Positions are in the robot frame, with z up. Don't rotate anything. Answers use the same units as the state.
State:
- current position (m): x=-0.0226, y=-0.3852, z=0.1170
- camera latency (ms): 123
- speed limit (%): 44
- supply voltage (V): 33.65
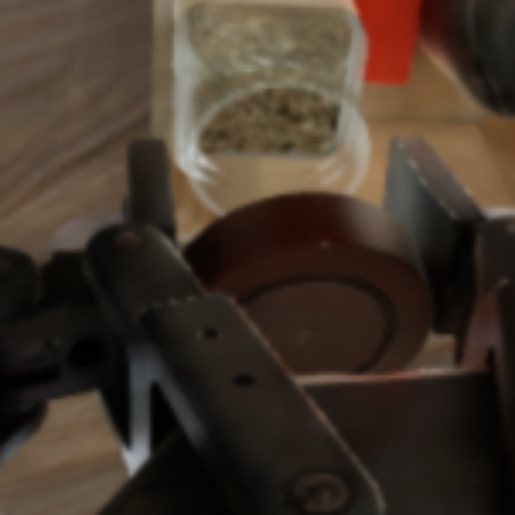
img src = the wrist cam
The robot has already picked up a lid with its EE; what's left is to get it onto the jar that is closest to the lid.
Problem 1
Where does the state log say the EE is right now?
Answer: x=-0.0226, y=-0.3852, z=0.1170
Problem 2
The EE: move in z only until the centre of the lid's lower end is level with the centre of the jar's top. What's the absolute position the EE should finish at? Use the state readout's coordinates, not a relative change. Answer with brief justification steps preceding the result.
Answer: Now at x=-0.0226, y=-0.3852, z=0.1170
Move by x=0.0000, y=0.0000, z=-0.0374
x: -0.0226 + 0.0000 = -0.0226
y: -0.3852 + 0.0000 = -0.3852
z: 0.1170 - 0.0374 = 0.0796
Answer: x=-0.0226, y=-0.3852, z=0.0796
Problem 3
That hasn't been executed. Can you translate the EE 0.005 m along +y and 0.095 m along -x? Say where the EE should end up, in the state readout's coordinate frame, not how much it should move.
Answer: x=-0.1176, y=-0.3802, z=0.1170
